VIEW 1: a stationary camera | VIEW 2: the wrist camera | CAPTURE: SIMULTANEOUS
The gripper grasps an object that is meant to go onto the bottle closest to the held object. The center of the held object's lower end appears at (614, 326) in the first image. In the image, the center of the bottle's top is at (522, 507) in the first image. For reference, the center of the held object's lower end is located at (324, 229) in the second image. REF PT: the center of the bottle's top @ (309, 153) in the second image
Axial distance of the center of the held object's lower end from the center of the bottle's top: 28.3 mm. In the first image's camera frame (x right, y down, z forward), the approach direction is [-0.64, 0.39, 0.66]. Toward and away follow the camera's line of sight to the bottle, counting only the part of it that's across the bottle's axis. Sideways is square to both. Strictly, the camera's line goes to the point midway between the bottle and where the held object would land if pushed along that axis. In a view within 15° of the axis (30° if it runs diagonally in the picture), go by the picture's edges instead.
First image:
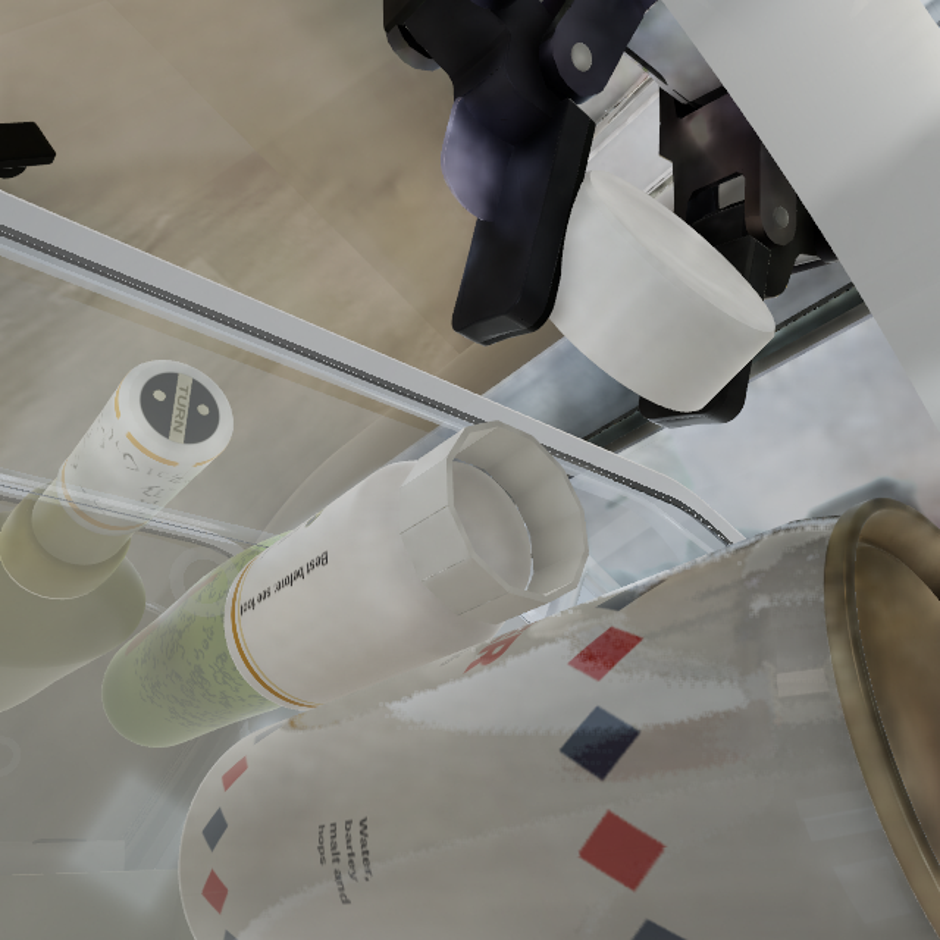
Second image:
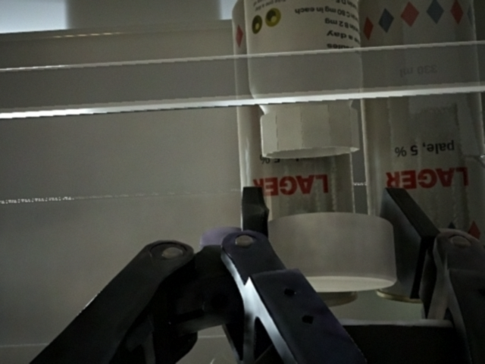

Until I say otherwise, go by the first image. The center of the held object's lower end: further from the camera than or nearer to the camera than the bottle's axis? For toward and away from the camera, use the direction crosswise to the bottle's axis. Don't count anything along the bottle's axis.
Further

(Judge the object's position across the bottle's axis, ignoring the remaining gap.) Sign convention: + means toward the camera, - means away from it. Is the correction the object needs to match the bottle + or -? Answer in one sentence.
The correction is +.

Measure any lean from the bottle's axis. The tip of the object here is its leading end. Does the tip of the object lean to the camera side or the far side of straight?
It leans to the camera side, by 8°.

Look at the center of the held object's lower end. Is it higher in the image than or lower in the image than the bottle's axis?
Higher

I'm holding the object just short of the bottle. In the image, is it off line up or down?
up

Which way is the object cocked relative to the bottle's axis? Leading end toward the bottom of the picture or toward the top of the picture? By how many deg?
Down, 15 degrees

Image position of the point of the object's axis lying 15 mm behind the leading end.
(669, 263)

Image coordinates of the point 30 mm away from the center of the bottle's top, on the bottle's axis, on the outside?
(642, 443)

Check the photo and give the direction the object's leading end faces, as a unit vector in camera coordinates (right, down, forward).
[-0.55, 0.64, 0.53]

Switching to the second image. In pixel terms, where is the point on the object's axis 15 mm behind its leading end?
(326, 274)

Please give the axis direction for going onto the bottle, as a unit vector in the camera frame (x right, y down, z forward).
[-0.05, -1.00, 0.04]

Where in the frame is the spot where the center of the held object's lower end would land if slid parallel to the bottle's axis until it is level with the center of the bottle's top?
(319, 145)

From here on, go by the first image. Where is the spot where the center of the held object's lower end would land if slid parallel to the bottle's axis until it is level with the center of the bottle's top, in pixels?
(512, 395)

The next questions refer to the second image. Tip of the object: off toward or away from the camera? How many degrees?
Away, 17°
